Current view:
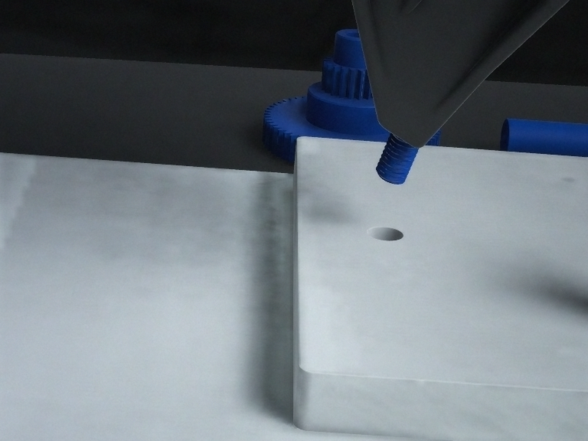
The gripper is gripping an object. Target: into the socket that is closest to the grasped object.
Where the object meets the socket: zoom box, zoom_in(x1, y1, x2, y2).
zoom_in(290, 150, 450, 310)
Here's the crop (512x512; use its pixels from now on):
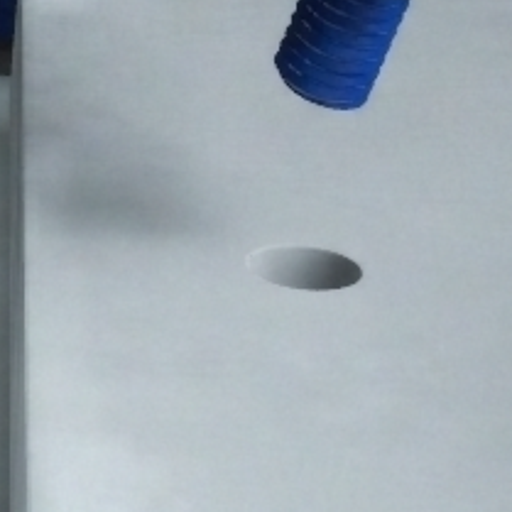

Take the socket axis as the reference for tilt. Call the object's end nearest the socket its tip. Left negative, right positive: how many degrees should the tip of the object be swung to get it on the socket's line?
14°

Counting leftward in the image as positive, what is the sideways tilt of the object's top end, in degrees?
-14°
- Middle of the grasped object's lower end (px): (320, 80)
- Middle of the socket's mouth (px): (304, 266)
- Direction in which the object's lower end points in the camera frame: [-0.30, 0.78, 0.55]

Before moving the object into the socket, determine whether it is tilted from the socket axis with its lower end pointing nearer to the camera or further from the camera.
Further

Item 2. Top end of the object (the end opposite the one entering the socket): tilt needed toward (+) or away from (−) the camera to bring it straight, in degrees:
-11°
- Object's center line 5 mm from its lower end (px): (342, 29)
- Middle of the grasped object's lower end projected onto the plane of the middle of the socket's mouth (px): (299, 266)
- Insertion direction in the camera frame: [-0.08, 0.92, 0.37]
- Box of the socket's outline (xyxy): [248, 244, 360, 288]
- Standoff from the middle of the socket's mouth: 15.8 mm
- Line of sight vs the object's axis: 60 degrees
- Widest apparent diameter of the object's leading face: 103 px
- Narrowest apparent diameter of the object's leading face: 51 px
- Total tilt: 18 degrees
